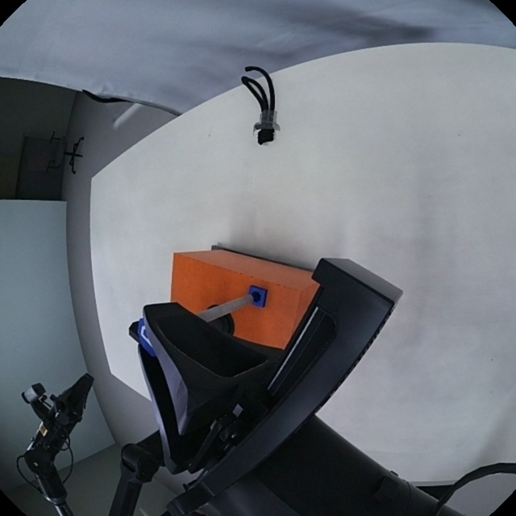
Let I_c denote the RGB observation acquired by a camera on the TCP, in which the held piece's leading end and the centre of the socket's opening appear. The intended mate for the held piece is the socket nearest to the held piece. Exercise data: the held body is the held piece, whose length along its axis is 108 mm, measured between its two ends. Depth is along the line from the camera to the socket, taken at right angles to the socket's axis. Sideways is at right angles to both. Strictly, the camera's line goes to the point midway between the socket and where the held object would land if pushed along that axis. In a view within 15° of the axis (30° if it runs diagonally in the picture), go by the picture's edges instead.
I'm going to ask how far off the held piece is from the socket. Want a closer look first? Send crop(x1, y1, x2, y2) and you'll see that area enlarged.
crop(200, 220, 300, 320)
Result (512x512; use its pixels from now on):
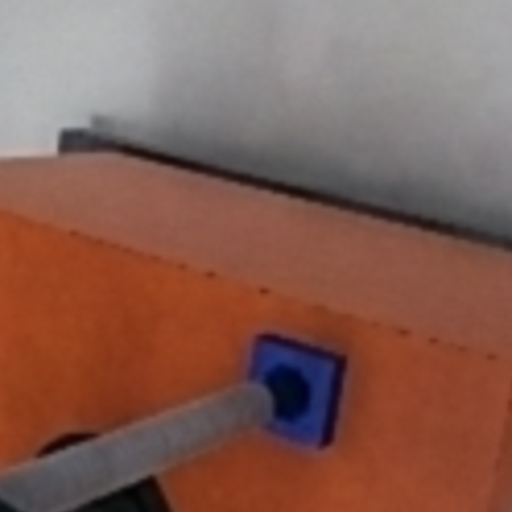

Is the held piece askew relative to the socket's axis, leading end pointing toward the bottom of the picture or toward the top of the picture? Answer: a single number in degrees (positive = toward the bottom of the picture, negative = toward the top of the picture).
-0.3

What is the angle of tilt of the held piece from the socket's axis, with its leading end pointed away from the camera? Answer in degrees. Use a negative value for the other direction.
+1.0
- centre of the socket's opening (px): (286, 393)
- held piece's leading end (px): (263, 400)
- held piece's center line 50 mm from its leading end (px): (79, 474)
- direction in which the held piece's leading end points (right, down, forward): [0.49, -0.07, 0.87]
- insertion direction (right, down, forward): [0.50, -0.07, 0.86]
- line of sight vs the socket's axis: 33.3 degrees
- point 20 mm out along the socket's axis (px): (225, 417)
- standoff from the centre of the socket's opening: 10.5 mm
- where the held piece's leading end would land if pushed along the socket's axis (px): (294, 388)
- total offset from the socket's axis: 1.9 mm
